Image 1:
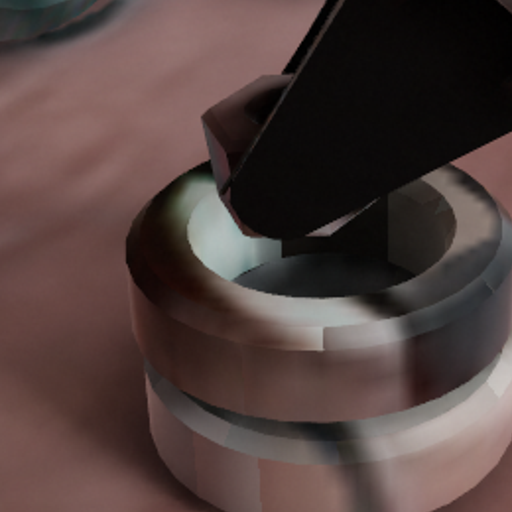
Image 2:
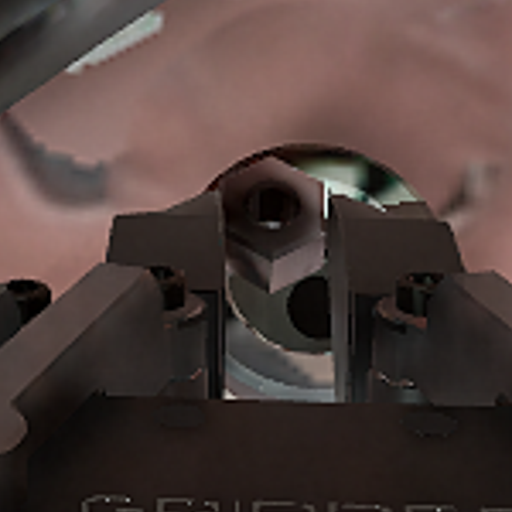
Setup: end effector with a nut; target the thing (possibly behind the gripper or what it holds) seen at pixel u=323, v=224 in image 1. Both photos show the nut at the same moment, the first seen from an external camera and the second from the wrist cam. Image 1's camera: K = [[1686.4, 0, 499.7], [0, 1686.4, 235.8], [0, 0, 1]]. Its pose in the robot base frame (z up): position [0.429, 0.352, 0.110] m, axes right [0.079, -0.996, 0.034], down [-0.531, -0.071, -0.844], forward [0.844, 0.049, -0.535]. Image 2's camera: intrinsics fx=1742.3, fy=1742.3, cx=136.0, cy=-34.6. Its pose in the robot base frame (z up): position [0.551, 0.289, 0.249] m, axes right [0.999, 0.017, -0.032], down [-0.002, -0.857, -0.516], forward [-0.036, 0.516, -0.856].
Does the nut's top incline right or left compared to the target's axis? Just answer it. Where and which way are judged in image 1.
left

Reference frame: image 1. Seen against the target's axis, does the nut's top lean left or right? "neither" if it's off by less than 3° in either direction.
left

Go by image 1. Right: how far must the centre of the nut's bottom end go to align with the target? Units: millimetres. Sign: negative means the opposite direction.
1.7

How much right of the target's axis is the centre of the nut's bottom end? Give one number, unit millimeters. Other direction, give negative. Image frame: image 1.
-1.7

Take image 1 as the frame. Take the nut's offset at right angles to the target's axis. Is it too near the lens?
Yes

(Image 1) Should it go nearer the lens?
No
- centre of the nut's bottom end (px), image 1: (304, 201)
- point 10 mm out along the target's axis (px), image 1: (320, 134)
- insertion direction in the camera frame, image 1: [-0.03, 0.84, 0.53]
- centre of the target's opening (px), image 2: (314, 264)
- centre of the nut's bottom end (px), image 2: (269, 243)
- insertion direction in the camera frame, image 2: [0.03, 0.52, 0.86]
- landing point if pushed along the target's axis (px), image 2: (268, 260)
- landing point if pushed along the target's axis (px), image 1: (306, 259)
